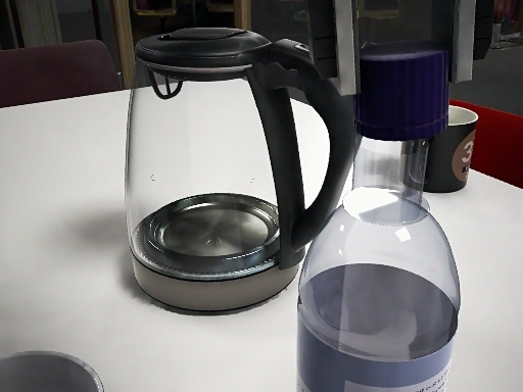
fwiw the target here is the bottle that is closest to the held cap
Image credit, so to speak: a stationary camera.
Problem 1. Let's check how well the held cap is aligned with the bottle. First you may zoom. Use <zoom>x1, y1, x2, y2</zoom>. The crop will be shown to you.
<zoom>203, 0, 523, 320</zoom>
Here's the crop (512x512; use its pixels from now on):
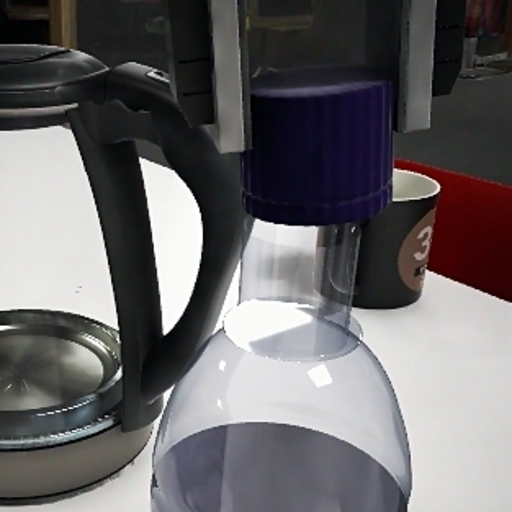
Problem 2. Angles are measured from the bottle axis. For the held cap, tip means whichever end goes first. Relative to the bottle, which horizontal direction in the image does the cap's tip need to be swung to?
Left
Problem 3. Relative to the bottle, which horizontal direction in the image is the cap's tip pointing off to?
Right
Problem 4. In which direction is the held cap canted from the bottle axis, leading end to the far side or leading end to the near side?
far side
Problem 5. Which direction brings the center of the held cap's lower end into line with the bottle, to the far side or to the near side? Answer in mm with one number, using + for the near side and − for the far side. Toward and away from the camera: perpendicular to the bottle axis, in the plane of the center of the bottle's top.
-5.6
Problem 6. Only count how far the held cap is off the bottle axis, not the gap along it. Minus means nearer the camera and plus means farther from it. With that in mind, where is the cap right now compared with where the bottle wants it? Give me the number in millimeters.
-5.6 mm
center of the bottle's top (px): x=291, y=324
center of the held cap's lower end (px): x=315, y=202
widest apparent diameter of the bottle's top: 139 px
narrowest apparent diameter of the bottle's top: 59 px
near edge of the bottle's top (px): x=288, y=356
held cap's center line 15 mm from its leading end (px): x=314, y=129
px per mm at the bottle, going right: 4.5
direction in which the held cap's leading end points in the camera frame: [0.13, 0.89, 0.43]
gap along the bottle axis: 30.8 mm
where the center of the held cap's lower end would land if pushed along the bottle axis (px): x=301, y=336
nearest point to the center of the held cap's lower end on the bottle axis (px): x=304, y=193
